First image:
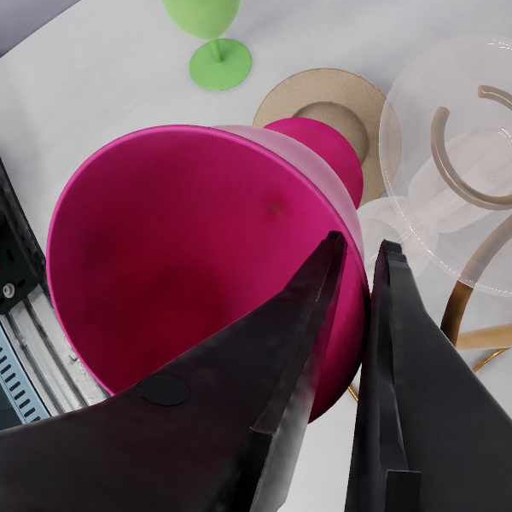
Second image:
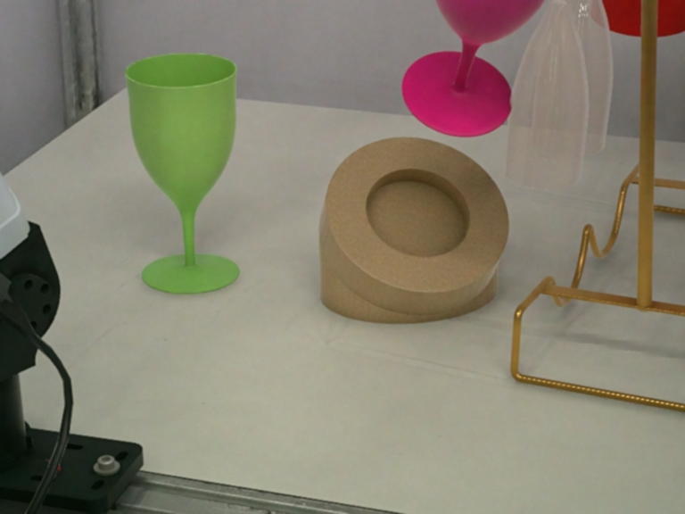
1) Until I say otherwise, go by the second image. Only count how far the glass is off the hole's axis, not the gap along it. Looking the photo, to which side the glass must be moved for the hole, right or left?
Right
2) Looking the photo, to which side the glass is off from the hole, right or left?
Left
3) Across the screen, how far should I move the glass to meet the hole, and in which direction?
1.9 mm to the right
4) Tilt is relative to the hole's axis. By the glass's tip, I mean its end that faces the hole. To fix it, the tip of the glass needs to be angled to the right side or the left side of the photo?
It needs to be angled to the left side.
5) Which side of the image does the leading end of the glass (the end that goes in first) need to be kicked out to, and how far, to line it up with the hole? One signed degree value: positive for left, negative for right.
3°
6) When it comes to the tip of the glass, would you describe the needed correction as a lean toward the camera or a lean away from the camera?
Away
